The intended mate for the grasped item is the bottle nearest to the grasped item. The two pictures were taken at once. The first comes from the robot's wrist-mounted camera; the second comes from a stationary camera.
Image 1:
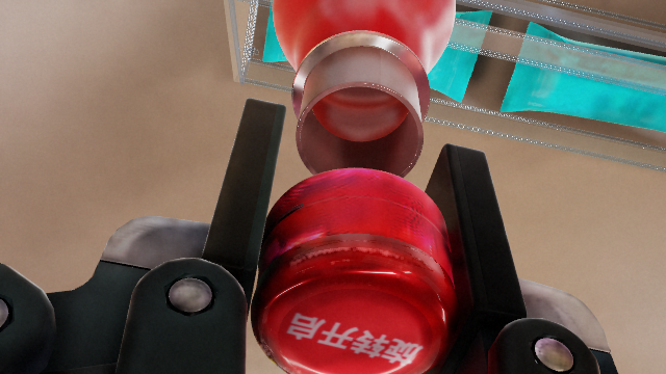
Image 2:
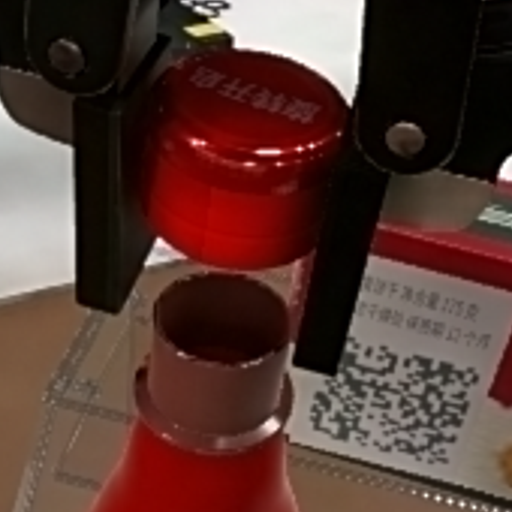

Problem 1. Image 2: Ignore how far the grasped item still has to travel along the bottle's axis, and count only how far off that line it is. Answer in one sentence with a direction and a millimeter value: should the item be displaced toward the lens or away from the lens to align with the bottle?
It should be displaced 3.2 mm away from the lens.
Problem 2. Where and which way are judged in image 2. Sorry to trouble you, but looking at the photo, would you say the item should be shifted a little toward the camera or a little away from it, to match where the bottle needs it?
away
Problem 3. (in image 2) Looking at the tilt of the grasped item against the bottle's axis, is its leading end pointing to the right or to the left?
left
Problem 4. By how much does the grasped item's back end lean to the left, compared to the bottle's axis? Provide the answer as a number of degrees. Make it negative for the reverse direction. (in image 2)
-2
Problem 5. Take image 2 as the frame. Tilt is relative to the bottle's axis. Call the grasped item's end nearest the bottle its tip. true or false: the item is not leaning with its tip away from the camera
false
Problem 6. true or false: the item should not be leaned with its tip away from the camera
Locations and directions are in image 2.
true
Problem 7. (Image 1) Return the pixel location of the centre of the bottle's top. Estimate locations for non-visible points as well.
(359, 140)
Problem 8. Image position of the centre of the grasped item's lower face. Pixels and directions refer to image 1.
(354, 238)
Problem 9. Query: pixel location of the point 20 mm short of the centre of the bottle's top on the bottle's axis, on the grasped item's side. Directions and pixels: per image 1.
(357, 203)
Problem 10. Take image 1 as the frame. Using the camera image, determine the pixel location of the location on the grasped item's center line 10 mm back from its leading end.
(354, 286)
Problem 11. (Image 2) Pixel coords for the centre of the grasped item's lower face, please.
(236, 205)
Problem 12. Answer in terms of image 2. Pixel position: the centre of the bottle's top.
(223, 315)
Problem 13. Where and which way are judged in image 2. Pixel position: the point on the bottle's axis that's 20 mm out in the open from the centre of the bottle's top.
(235, 218)
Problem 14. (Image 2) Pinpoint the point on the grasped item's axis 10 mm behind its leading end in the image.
(245, 150)
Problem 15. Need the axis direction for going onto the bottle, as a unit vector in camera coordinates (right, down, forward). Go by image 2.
[-0.11, 0.79, 0.60]
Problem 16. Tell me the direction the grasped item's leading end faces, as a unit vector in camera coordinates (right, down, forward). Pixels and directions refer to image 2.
[-0.13, 0.74, 0.66]
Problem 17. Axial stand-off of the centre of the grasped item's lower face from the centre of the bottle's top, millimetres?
24.7 mm
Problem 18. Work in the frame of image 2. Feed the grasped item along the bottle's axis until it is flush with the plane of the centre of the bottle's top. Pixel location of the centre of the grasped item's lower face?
(221, 328)
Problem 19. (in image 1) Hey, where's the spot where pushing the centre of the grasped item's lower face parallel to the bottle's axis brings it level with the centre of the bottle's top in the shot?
(357, 155)
